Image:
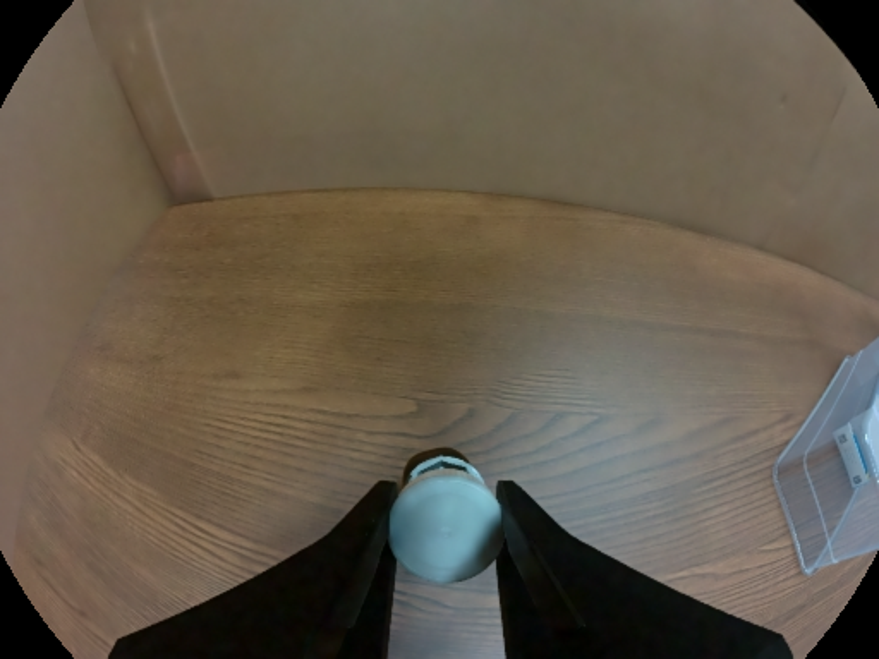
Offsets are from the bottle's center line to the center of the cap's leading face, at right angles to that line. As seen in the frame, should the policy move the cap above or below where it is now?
Above
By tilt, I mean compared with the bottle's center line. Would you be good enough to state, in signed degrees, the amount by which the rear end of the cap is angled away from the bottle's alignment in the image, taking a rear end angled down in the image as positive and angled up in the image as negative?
+14°
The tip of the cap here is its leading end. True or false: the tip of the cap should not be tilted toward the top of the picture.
True
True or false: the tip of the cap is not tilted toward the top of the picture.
False
